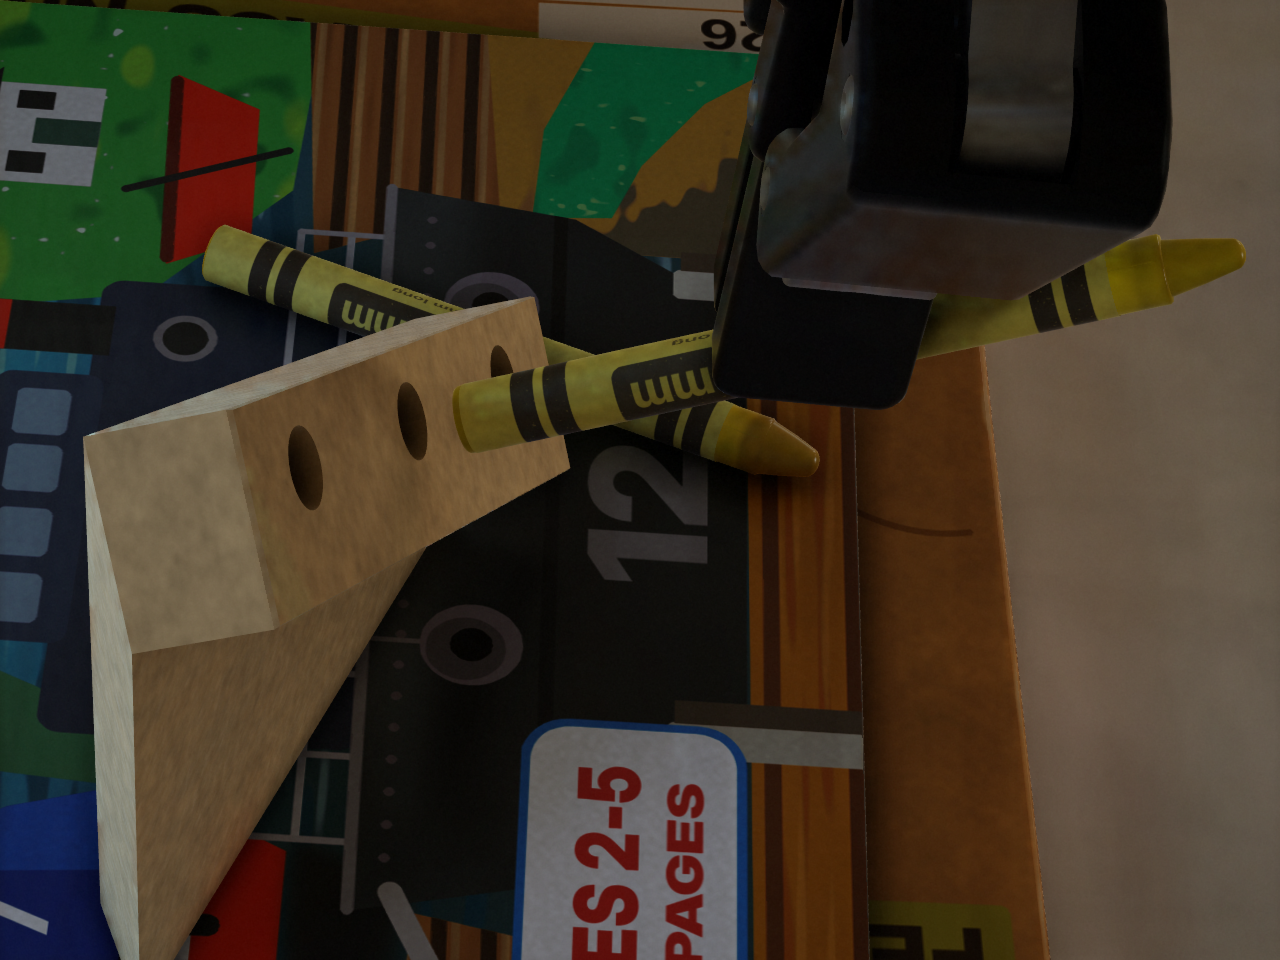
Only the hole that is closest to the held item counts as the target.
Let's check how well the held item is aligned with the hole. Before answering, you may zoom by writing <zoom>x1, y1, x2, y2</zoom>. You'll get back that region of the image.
<zoom>320, 270, 680, 630</zoom>
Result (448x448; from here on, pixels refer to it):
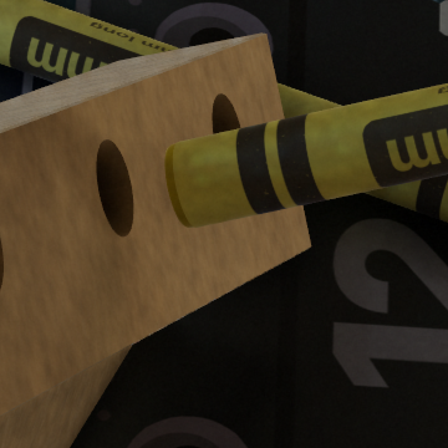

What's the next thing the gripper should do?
Swing the held item's tail end 3 degrees toward the viewer, pivoting on its leading end. Move the held item 0.9 mm toward the top of the picture. Then slide it straight in.
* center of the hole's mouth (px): [115, 188]
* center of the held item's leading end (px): [177, 186]
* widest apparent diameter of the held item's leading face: 88 px
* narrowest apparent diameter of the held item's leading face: 23 px
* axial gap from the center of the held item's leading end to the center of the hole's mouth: 6.0 mm
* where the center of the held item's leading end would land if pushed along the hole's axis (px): [117, 198]
